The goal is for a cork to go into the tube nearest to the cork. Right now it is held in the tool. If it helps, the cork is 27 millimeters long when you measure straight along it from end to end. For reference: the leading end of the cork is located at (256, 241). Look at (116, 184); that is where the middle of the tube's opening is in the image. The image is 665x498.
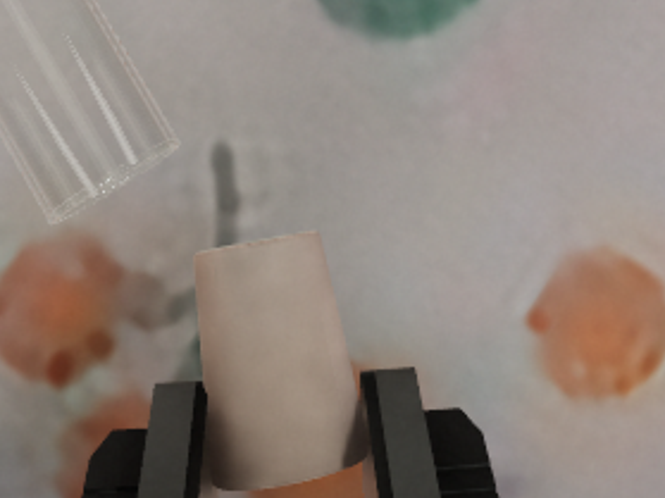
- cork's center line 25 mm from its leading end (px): (289, 452)
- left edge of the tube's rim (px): (58, 220)
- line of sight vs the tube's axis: 87°
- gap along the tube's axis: 15.7 mm
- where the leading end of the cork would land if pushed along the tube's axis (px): (191, 132)
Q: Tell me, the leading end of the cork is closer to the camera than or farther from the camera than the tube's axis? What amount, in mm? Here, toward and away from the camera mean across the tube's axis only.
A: Can't tell exactly from this view: probably between 13.0 mm closer and 8.0 mm farther. I'd look again from closer, or from another side.
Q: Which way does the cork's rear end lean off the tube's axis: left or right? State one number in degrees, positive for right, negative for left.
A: -22
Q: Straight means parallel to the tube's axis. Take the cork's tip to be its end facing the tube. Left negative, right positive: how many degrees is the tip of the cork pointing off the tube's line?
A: 22°
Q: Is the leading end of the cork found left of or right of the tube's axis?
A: right
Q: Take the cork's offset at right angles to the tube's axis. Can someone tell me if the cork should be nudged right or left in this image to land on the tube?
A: It should be nudged left.
